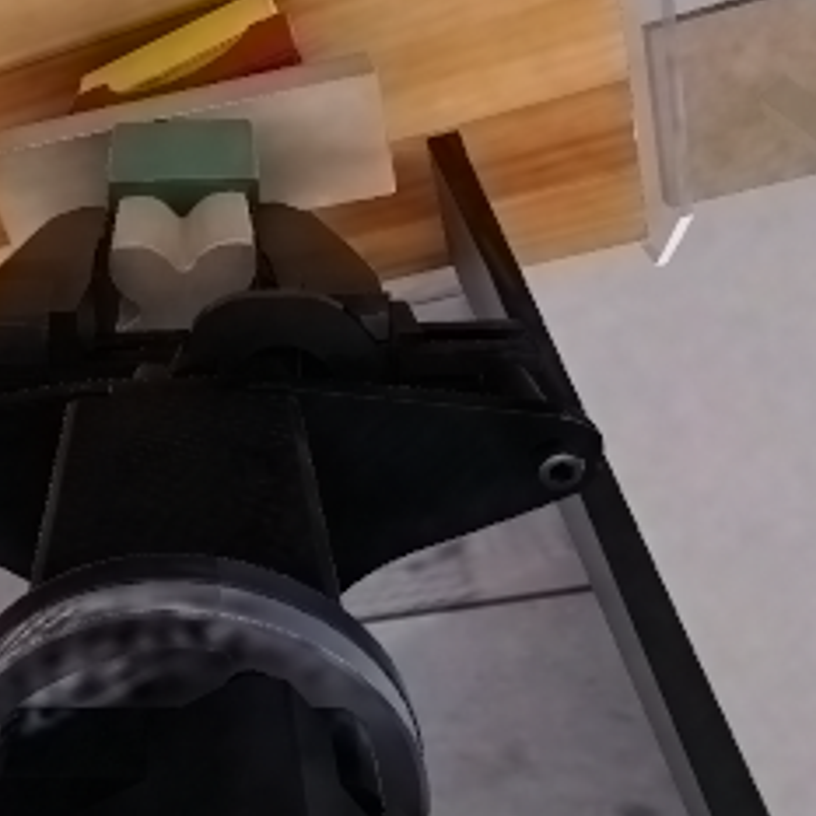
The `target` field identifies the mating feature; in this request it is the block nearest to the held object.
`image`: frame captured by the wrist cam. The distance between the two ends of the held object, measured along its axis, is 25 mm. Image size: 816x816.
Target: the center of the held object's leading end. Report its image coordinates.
(183, 251)
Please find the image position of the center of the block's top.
(185, 245)
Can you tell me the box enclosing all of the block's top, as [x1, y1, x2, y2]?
[106, 178, 259, 306]
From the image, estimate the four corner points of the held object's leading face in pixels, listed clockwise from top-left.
(117, 193), (247, 189), (248, 308), (123, 310)
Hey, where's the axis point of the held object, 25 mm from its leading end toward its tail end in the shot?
(183, 310)
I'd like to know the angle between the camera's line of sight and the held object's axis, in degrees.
23.0°
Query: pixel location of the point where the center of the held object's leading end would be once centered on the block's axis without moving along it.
(185, 251)
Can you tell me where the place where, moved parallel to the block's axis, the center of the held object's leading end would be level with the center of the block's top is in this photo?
(183, 245)
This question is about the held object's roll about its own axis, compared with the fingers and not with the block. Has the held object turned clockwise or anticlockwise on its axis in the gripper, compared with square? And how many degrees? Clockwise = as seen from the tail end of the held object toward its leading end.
clockwise, 1.4°
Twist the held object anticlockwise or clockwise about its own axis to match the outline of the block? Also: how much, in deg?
anticlockwise, 0.3°
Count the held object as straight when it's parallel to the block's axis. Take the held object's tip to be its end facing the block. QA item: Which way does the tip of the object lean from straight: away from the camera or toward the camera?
The tip leans 9.5° away from the camera.
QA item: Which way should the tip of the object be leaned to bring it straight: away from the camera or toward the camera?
The tip should be leaned 9.5° toward the camera.
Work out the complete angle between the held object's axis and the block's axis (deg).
9.5°
